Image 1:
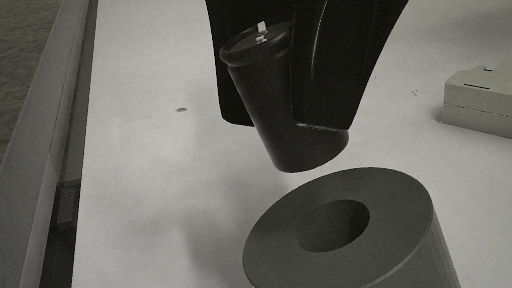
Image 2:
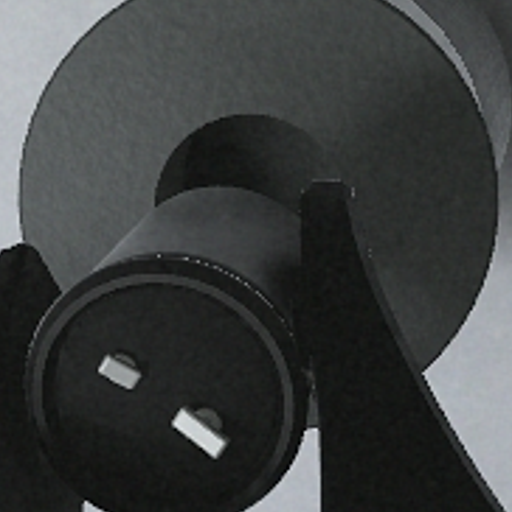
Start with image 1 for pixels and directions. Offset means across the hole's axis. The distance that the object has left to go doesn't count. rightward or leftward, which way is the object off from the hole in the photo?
rightward
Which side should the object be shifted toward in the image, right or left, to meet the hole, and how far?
Left, 4.1 mm
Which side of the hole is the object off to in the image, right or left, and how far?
Right, 4.1 mm
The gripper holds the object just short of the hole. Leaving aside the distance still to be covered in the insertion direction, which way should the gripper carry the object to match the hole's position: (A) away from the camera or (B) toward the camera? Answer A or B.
B
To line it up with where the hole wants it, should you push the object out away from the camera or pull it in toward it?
Pull in
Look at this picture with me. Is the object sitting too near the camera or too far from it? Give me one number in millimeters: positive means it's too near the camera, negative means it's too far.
-2.1 mm
